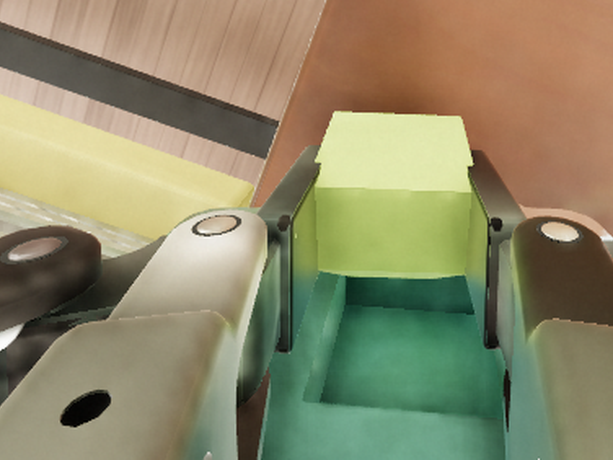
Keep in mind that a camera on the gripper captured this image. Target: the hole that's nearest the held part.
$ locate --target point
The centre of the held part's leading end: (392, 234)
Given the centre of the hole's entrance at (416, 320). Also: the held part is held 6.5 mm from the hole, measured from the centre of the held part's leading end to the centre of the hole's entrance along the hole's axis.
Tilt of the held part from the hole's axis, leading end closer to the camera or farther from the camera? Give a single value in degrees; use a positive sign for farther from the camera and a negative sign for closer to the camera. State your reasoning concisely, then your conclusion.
If it were straight, the held part would be seen about 55° from end-on
It's seen about 50° from end-on
Its back end leans 55 - 50 = 5° closer to the camera, so its leading end points farther from the camera
Answer: 5
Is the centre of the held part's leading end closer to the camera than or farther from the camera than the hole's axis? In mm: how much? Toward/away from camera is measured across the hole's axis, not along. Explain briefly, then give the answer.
Leading end at (392, 234), hole at (416, 320)
Gap along the axis ≈ 6.5 mm
Pushed straight in, it lands at (391, 258)
Its miss has a component of 60.2 px farther from the camera
Scale that way ≈ 3.36 px/mm
Offset = 60.2 / 3.36 = 17.9 mm
Answer: farther, 17.9 mm
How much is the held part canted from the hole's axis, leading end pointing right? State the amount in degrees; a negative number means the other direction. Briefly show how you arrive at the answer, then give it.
Leading end at (392, 234)
20 mm back along its center line: (395, 160)
If it were straight, that would be at (396, 156)
The difference has a component of 0.3 px left
At about 4.5 px/mm, that's 0.3 / 4.5 = 0.1 mm
Its back end leans asin(0.1 / 20) = 0° that way
Answer: 0
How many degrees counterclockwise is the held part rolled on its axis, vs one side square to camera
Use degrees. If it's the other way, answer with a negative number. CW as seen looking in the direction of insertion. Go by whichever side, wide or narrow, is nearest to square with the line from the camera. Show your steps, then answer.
Across its leading end, its midline runs from (333, 232) to (451, 236)
Square to the camera, that would run from (333, 233) to (451, 236)
So it's rolled about 1° clockwise
Answer: -1
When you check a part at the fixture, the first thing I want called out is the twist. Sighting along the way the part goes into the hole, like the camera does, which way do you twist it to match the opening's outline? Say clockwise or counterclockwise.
clockwise
